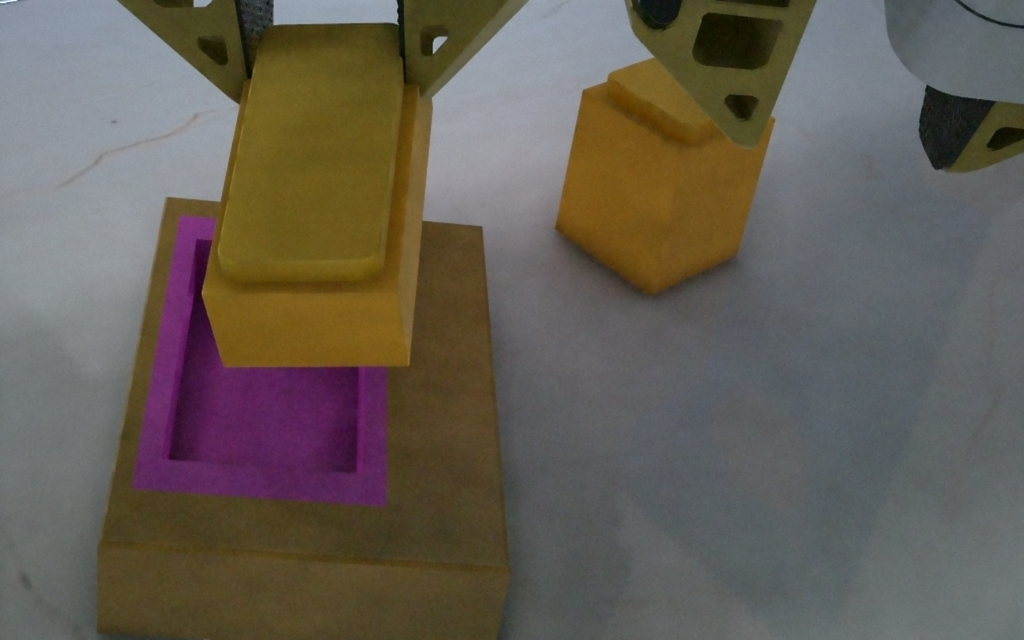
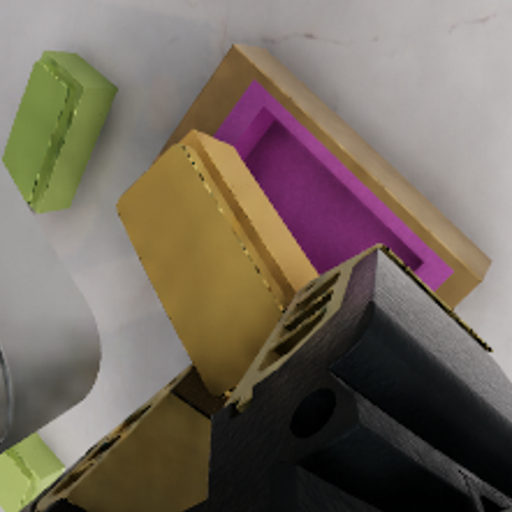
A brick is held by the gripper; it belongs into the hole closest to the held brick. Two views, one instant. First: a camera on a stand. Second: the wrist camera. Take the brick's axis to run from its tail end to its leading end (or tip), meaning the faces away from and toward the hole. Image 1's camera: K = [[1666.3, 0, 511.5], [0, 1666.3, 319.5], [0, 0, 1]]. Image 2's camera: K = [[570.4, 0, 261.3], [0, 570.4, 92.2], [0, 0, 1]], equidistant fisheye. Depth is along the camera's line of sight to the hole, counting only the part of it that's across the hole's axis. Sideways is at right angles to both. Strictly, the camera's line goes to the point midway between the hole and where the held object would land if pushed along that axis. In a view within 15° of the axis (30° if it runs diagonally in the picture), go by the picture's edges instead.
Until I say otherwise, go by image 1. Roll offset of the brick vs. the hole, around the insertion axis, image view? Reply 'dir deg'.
cw 5
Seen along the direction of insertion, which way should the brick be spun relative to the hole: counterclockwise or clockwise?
It should be spun counterclockwise.
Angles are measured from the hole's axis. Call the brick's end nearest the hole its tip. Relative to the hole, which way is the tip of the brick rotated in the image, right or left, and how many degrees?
Right, 12 degrees
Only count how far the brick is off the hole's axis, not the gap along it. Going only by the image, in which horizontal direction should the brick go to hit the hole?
Leftward
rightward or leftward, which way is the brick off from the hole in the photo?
rightward
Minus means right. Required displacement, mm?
9 mm
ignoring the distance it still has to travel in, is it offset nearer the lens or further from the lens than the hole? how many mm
further from the lens, 3 mm
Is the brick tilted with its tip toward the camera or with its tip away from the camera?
It's tilted 13° with its tip away from the camera.
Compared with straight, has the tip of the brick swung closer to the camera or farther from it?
farther
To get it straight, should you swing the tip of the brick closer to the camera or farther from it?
closer
